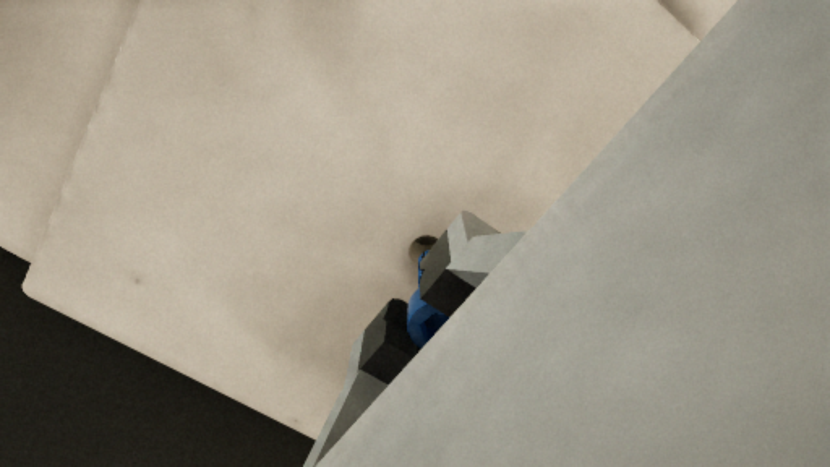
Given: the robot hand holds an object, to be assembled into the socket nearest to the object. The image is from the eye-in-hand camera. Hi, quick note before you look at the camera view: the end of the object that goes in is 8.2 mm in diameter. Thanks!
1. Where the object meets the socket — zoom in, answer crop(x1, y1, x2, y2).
crop(340, 190, 510, 360)
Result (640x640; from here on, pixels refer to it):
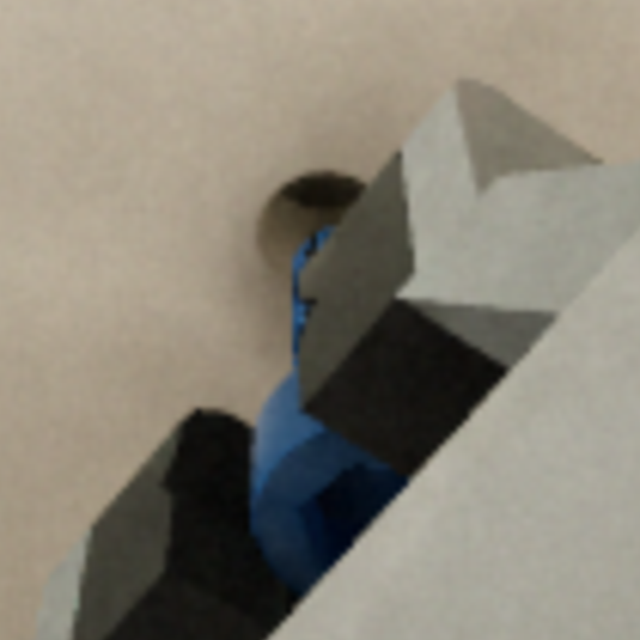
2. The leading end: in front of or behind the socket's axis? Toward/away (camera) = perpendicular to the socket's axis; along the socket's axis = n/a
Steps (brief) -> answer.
Leading end at (352, 275), socket at (325, 235)
Gap along the axis ≈ 2.2 mm
Pushed straight in, it lands at (351, 260)
Its miss has a component of 25.8 px away from the viewer
Scale that way ≈ 12.87 px/mm
Offset = 25.8 / 12.87 = 2.0 mm
Final answer: behind
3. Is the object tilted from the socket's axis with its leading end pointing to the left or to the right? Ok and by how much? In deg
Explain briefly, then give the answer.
Leading end at (352, 275)
20 mm back along its center line: (368, 437)
If it were straight, that would be at (361, 438)
The difference has a component of 6.7 px to the right
At about 17.39 px/mm, that's 6.7 / 17.39 = 0.4 mm
Its tail end leans asin(0.4 / 20) = 1° that way, so its leading end points to the left
Final answer: left, 1 degree
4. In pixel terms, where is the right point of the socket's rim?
(391, 233)
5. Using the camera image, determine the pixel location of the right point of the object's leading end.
(413, 272)
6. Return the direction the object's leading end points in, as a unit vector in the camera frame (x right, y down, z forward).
[-0.01, -0.41, 0.91]
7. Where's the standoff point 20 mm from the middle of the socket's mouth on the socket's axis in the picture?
(329, 390)
